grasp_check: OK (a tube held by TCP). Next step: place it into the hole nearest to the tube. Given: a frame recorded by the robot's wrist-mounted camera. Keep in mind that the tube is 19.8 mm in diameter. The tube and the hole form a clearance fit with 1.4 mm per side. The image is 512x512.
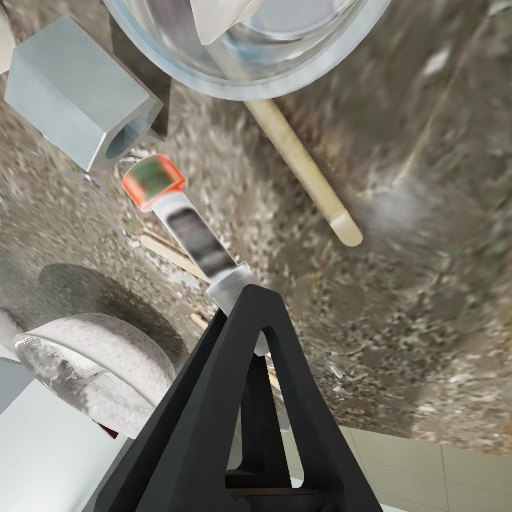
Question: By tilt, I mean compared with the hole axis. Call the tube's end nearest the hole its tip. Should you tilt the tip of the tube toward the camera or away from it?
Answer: toward
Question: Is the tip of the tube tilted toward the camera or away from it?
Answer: away
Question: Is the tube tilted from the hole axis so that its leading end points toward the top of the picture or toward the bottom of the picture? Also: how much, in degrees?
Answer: 10.1° up
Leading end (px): [143, 168]
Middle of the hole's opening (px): [127, 136]
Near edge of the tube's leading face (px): [135, 161]
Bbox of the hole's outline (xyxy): [105, 112, 149, 159]
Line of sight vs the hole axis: 75.3°
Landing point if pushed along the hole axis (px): [116, 144]
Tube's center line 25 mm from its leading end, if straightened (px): [194, 215]
